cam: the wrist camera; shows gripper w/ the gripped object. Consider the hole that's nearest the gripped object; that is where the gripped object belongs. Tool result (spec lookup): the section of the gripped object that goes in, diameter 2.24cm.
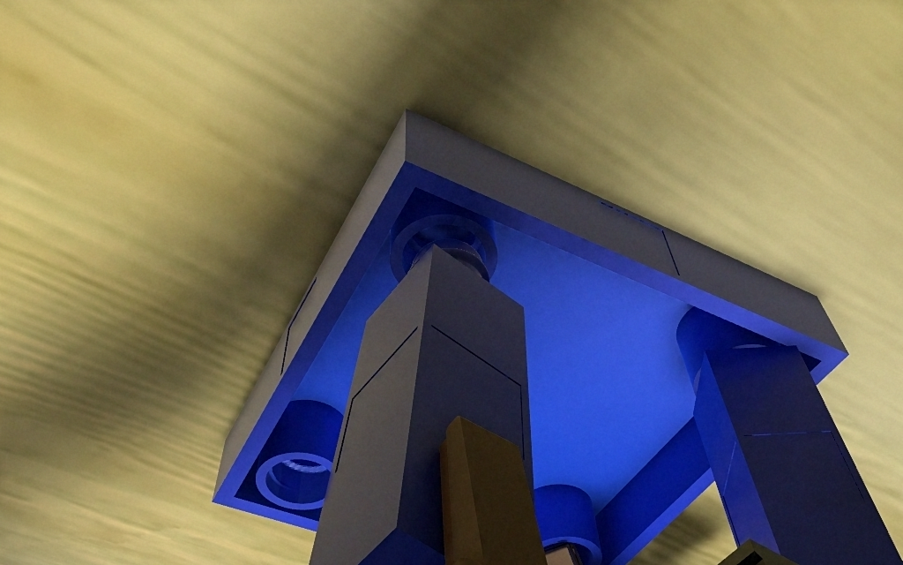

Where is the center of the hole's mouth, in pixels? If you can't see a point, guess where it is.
[443, 259]

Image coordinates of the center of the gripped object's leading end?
[448, 268]

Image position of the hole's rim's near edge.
[442, 224]

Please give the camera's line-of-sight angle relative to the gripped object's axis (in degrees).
28 degrees

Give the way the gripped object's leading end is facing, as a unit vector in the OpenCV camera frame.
[0.04, -0.49, 0.87]

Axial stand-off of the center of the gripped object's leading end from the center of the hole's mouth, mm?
6.1 mm

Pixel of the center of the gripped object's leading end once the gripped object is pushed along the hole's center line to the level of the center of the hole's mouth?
[447, 256]

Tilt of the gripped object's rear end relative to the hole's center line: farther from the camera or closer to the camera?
Closer

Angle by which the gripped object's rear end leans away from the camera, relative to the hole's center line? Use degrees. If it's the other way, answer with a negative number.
-9

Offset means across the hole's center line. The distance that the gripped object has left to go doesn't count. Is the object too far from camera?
No

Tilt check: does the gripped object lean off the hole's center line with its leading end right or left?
Right

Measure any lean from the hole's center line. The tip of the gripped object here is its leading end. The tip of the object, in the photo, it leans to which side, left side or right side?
right
